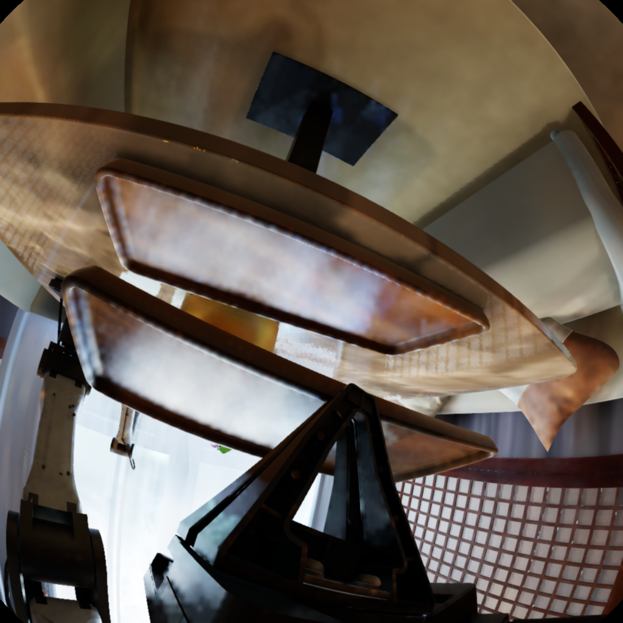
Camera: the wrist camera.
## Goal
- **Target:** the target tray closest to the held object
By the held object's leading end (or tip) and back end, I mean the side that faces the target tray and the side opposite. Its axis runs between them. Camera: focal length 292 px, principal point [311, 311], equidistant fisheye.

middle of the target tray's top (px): [297, 296]
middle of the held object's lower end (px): [299, 422]
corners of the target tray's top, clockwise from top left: [88, 163], [497, 330], [392, 357], [122, 270]
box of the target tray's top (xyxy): [88, 163, 497, 357]
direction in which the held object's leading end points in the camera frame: [0.11, -0.72, 0.68]
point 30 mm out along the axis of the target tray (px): [287, 342]
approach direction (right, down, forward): [0.17, -0.91, 0.37]
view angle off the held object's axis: 69°
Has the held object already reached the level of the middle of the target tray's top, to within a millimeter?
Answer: no
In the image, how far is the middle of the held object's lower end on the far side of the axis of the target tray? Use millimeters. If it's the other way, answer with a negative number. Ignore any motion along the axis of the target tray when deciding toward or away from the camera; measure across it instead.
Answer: 2
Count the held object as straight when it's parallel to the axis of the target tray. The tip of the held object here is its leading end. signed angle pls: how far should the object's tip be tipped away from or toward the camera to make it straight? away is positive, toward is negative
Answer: -21°
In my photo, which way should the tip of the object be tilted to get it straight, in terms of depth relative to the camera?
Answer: Toward the camera
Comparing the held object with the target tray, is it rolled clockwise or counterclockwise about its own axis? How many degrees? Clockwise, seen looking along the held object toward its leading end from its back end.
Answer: clockwise, 4°
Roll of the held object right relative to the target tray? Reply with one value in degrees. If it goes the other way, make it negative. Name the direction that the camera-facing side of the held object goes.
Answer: 4
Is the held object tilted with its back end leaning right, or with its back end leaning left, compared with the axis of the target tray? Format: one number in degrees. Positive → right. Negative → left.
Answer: 1
